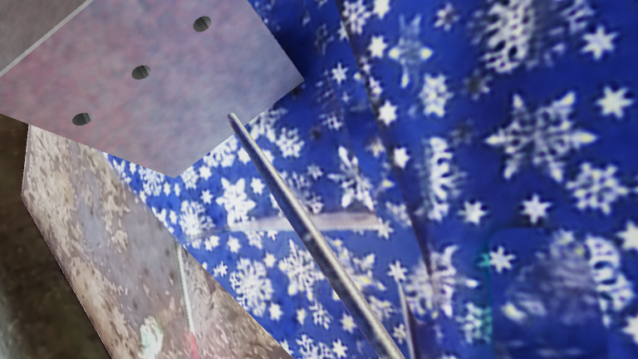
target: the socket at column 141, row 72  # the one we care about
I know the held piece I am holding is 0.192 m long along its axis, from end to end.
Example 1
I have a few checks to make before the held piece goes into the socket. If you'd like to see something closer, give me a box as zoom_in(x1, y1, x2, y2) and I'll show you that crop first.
zoom_in(80, 0, 320, 240)
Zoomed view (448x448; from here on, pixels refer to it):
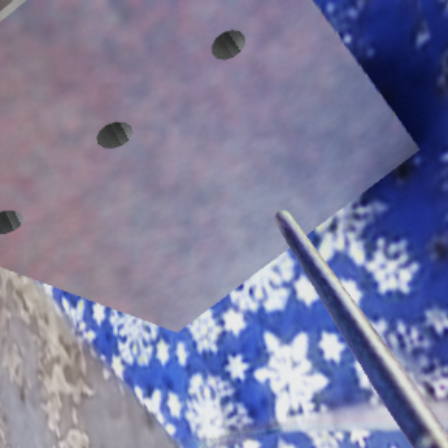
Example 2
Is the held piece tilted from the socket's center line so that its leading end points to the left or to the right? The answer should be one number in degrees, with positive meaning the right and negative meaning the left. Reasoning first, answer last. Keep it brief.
Leading end at [277, 210]
30 mm back along its center line: [393, 385]
If it were straight, that would be at [387, 384]
The difference has a component of 6.3 px to the right
At about 7.78 px/mm, that's 6.3 / 7.78 = 0.8 mm
Its tail end leans asin(0.8 / 30) = 2° that way, so its leading end points to the left
Final answer: -2
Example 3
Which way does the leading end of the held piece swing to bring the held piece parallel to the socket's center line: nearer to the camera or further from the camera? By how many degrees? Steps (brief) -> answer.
If it were straight, the held piece would be seen about 58° from end-on
It's seen about 63° from end-on
Its tail end leans 63 - 58 = 5° further from the camera, so its leading end points nearer to the camera
Final answer: 5° further
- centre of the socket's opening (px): [114, 135]
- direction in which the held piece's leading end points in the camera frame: [-0.55, -0.80, 0.25]
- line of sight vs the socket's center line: 49°
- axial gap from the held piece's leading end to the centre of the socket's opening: 23.6 mm
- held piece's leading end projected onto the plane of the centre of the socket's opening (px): [203, 92]
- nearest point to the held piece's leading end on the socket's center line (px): [184, 258]
